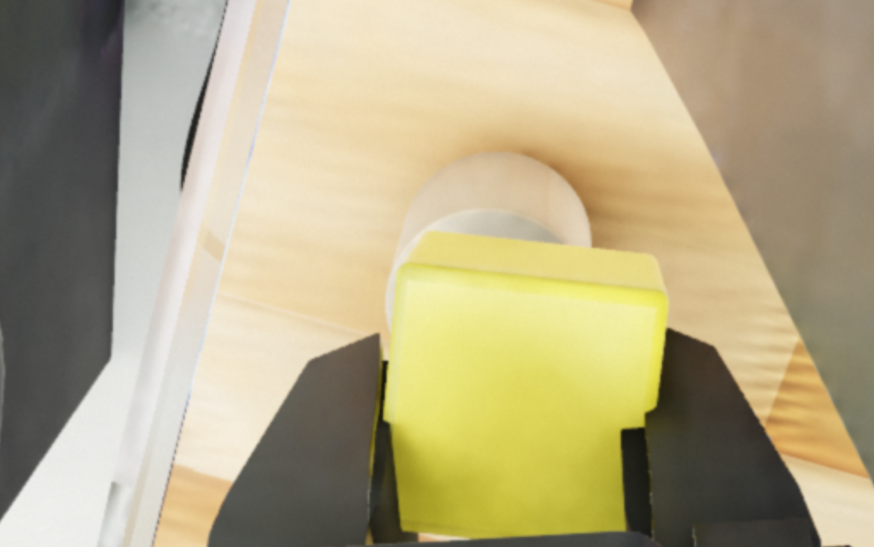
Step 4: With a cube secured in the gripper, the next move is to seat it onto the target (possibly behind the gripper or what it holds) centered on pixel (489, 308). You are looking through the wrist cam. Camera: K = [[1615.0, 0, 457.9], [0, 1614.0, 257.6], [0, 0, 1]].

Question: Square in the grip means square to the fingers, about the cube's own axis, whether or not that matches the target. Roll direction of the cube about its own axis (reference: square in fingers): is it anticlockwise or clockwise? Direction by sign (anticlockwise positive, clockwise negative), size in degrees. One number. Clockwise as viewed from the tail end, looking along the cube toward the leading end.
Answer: -10
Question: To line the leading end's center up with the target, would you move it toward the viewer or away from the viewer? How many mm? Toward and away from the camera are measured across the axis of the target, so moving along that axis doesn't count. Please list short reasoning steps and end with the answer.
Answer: Leading end at (527, 358), target at (489, 308)
Gap along the axis ≈ 20.3 mm
Pushed straight on, it lands at (530, 300)
Its miss has a component of 11.7 px toward the viewer
Scale that way ≈ 6.85 px/mm
Offset = 11.7 / 6.85 = 1.7 mm
Answer: Away, 1.7 mm
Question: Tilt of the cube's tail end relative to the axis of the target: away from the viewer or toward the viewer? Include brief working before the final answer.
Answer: If it were straight, the cube would be seen about 23° from end-on
It's seen about 13° from end-on
Its tail end leans 23 - 13 = 10° toward the viewer, so its leading end points away from the viewer
Answer: Toward
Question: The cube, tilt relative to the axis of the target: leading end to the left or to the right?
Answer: Right
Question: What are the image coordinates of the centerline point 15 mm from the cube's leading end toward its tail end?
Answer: (522, 386)
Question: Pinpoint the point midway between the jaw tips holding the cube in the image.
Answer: (520, 414)
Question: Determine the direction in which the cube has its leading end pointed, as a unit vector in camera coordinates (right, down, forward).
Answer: [0.08, -0.15, 0.98]
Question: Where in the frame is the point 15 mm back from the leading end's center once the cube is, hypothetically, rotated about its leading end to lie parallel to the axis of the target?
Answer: (525, 408)
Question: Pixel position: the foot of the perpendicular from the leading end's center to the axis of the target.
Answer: (482, 367)
